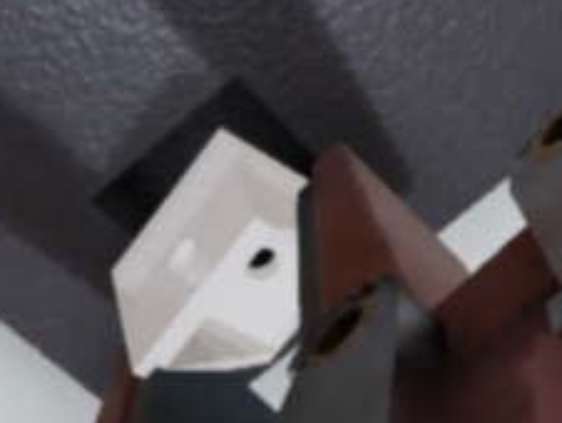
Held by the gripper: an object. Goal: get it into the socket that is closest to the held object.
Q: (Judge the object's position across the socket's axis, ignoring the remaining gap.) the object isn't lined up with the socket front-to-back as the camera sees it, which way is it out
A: back, away from the camera
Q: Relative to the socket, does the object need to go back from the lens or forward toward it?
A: Forward toward the lens, 3.5 mm.
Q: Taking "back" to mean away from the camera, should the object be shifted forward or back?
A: forward
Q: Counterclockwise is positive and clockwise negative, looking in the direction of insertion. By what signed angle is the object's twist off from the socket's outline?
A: +13°
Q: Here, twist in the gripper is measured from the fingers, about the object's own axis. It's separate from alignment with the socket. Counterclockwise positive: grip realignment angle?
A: -9°
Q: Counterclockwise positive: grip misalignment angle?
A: +9°
